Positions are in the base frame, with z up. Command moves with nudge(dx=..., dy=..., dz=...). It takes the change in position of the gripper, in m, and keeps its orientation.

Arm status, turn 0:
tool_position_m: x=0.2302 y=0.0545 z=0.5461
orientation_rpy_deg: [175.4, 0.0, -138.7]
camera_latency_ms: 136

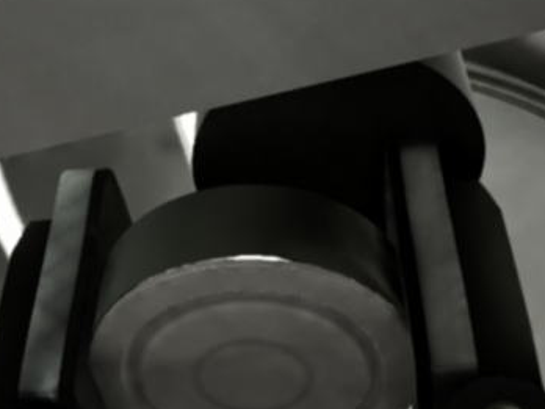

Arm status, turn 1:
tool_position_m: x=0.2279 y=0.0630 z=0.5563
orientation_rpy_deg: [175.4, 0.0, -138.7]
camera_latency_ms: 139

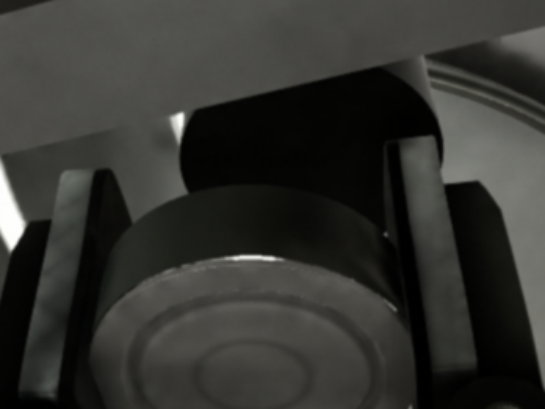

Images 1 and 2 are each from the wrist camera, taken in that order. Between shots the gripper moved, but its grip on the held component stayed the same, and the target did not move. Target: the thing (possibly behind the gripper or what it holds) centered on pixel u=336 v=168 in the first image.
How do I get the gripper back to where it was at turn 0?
nudge(dx=0.0023, dy=-0.0085, dz=-0.0102)
